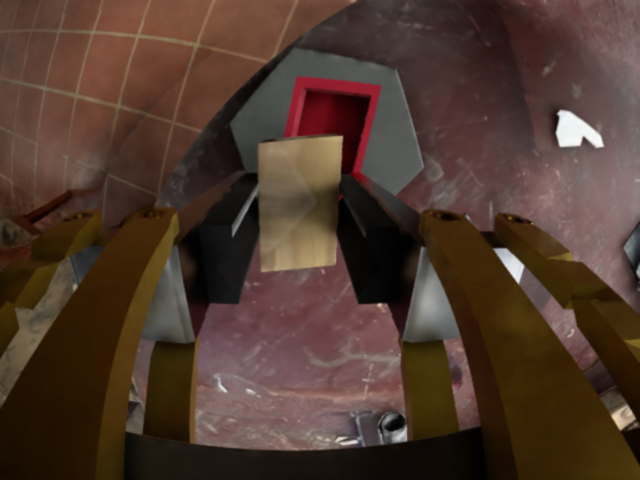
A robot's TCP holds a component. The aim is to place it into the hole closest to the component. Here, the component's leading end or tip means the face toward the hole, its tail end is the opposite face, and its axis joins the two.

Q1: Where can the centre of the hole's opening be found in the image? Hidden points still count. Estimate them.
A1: [324, 141]
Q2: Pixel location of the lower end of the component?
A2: [298, 191]
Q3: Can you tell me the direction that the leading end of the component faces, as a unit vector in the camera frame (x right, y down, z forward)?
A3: [-0.07, -0.36, 0.93]
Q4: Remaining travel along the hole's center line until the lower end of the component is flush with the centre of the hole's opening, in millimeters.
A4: Hard to tell when looking along the axis: roughly 16 to 34 mm. A side view would help.
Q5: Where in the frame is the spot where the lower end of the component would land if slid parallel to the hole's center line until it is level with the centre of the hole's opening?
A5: [307, 180]
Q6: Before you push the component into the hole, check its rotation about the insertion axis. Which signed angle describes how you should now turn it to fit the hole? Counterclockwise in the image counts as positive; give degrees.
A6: -10.2°
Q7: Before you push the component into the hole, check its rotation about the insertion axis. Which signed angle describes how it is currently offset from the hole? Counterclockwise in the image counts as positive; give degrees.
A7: +10.2°
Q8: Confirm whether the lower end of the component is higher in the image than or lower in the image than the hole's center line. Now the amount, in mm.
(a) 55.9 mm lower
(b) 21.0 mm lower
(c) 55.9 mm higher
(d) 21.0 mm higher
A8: b
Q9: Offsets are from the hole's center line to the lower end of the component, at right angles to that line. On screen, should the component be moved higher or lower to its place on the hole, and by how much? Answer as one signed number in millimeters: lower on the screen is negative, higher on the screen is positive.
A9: +21.0 mm
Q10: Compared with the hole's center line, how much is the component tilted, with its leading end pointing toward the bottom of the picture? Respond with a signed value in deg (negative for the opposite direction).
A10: -0.1
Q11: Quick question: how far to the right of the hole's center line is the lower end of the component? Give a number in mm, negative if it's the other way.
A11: -9.5
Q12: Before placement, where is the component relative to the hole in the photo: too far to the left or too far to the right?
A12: It's too far to the left.
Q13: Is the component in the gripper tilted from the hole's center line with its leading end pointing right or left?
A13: Left
